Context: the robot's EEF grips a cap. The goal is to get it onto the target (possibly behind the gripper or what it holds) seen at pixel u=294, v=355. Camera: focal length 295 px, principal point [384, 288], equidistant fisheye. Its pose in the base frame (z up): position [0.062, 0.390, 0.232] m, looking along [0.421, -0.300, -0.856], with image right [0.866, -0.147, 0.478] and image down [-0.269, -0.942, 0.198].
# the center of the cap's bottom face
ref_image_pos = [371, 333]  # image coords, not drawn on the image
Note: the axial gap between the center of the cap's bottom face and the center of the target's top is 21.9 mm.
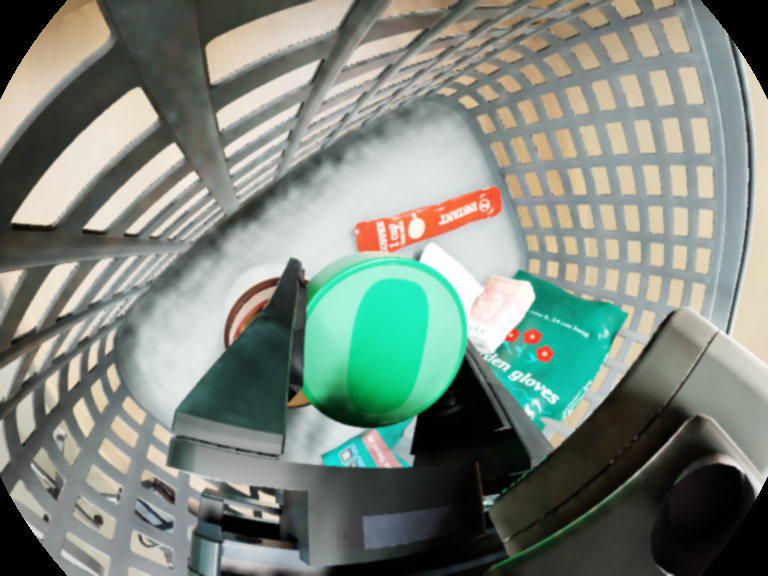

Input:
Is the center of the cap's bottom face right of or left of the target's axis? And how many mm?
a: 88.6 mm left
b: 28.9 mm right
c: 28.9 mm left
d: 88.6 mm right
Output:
b

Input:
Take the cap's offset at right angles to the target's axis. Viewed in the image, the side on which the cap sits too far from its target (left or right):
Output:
Right

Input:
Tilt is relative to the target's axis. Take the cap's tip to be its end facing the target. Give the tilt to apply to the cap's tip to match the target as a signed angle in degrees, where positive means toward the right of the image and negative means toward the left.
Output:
-9°

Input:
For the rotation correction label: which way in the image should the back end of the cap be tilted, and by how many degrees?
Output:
Right, 9°

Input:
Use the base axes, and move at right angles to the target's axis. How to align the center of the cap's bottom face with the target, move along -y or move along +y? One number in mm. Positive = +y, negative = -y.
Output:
-8.8

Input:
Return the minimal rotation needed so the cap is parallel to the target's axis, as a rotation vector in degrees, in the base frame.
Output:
[3, 9, 0]

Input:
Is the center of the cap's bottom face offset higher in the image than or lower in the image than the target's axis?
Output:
Higher

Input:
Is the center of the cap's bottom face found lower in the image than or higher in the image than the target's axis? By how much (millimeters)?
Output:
Higher, 13.8 mm
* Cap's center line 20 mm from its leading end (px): [388, 352]
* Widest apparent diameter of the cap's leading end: 160 px
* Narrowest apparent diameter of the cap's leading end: 145 px
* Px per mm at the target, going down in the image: 2.0
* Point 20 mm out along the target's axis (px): [305, 375]
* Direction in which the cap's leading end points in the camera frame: [-0.33, -0.19, 0.92]
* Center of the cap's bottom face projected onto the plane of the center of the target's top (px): [351, 318]
